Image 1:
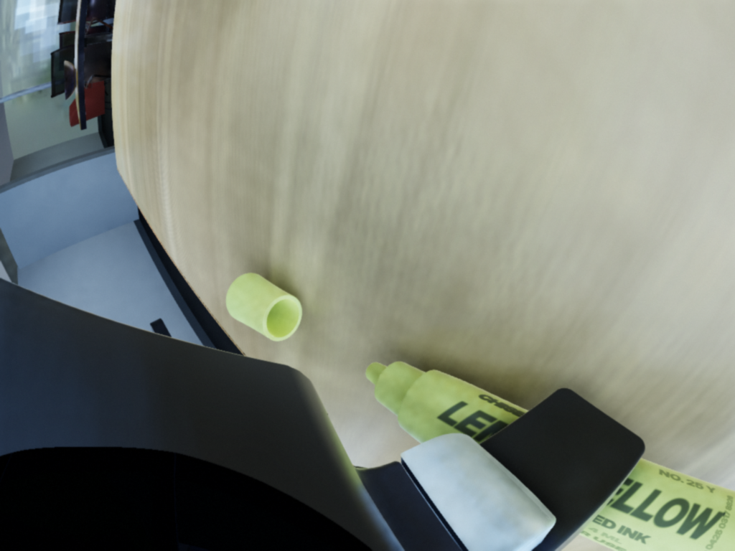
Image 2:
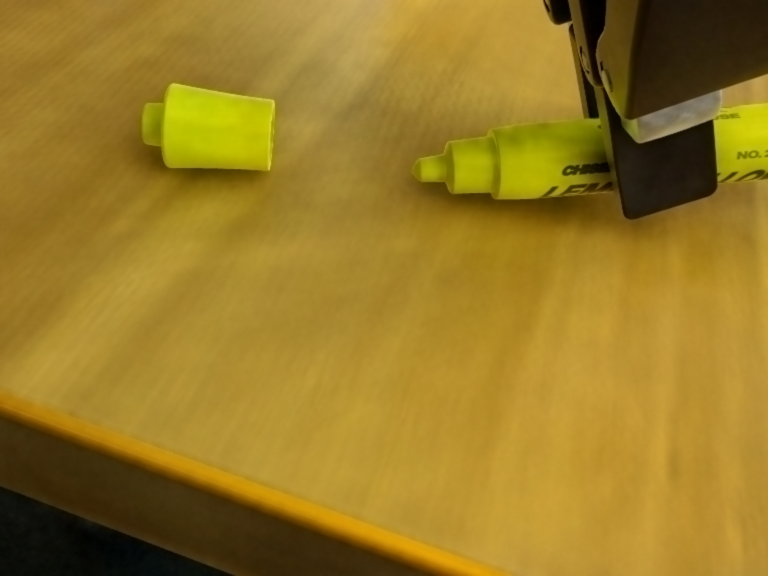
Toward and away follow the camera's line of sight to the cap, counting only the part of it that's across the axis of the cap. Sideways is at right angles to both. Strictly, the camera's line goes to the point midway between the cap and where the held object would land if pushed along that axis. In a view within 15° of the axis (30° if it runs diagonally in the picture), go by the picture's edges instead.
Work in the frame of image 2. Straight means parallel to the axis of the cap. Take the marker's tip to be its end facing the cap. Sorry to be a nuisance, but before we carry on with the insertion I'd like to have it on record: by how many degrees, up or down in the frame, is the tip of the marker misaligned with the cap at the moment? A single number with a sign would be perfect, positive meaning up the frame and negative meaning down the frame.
-10°
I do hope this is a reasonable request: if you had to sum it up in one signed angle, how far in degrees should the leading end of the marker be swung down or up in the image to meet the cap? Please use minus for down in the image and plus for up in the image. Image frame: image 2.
+10°
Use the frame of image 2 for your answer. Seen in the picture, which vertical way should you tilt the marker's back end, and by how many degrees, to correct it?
Down, 10°
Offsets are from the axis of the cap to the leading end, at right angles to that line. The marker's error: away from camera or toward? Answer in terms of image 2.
Toward the camera.
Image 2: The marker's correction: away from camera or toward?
Away from the camera.
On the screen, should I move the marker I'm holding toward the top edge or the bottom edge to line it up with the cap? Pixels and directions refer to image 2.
top
